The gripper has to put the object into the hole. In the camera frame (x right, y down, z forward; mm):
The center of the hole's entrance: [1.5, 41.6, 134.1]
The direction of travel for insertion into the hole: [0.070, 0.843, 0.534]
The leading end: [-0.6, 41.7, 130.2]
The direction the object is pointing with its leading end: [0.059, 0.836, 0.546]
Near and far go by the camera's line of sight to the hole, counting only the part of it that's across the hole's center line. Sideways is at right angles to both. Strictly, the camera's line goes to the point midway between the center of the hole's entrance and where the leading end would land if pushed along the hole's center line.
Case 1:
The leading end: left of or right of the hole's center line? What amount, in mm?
2.2 mm left
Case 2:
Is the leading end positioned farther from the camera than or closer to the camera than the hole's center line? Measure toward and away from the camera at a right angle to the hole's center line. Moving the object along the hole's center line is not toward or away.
Closer
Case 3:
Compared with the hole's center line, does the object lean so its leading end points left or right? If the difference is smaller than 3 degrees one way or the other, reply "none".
none
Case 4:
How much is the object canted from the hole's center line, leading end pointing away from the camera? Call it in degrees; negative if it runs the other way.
+0.9
